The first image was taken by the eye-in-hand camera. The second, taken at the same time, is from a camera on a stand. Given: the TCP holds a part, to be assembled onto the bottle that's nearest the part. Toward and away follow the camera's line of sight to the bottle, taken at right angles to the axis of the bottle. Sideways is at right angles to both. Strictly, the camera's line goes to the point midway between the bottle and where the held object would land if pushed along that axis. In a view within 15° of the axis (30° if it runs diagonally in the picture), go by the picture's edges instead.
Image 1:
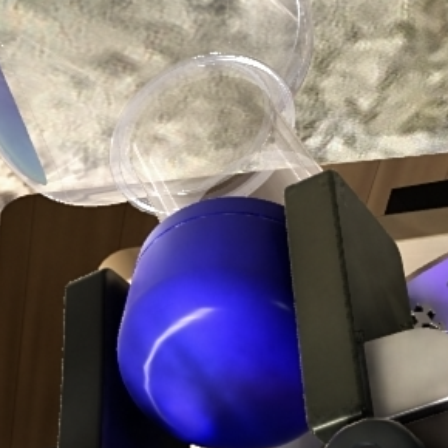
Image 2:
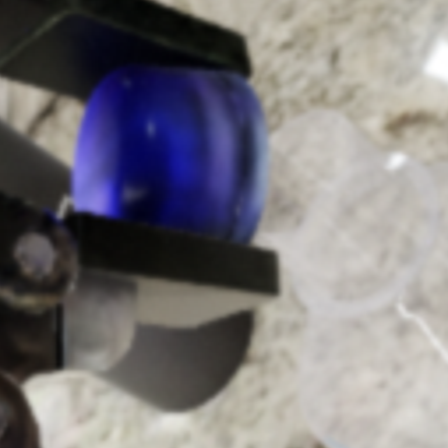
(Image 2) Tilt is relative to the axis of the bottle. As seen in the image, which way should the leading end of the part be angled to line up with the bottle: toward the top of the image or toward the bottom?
bottom

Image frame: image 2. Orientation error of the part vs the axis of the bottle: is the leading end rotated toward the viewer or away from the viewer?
toward

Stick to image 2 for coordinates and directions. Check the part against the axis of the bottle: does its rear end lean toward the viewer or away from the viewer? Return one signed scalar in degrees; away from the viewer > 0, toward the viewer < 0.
2.0

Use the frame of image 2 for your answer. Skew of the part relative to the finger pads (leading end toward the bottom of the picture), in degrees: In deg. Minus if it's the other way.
0.2
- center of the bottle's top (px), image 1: (254, 219)
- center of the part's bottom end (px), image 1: (242, 287)
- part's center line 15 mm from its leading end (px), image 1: (230, 355)
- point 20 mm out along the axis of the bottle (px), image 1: (309, 309)
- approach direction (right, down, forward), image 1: [-0.34, -0.62, 0.71]
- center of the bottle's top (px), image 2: (293, 174)
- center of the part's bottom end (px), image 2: (220, 172)
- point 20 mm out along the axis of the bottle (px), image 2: (213, 109)
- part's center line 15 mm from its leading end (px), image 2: (131, 165)
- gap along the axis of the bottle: 0.013 m
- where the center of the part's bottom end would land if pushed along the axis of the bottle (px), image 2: (271, 211)
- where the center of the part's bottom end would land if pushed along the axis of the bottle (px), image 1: (210, 230)
